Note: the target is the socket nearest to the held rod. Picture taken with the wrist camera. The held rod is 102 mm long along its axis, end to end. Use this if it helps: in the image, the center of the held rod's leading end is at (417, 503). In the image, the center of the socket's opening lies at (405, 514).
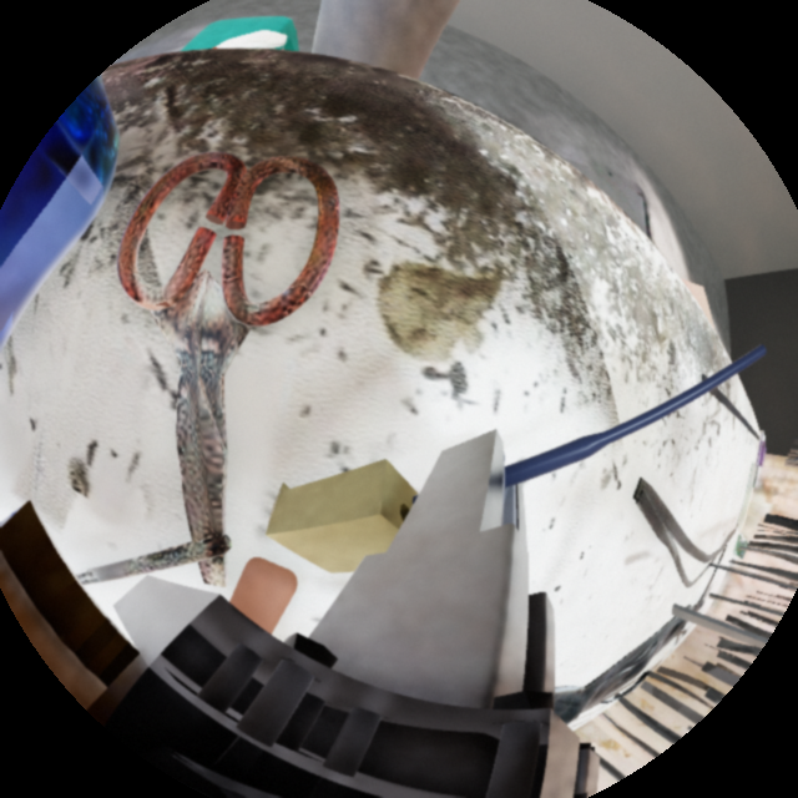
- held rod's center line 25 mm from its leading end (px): (503, 477)
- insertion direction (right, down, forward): [-0.86, 0.36, 0.36]
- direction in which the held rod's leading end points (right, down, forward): [-0.80, 0.39, 0.45]
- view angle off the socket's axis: 63°
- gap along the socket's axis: 5 mm
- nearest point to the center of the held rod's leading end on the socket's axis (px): (422, 510)
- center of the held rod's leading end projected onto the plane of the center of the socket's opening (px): (400, 508)

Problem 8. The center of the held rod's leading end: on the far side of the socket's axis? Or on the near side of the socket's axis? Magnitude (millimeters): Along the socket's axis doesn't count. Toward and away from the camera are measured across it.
near side, 2 mm

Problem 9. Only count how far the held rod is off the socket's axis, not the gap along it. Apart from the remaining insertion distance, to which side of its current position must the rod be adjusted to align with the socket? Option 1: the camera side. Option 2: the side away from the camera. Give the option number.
2

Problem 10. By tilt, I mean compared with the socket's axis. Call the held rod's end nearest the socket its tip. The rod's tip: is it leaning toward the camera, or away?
away

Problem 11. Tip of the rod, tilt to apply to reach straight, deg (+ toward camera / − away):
7°
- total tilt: 7°
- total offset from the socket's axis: 3 mm
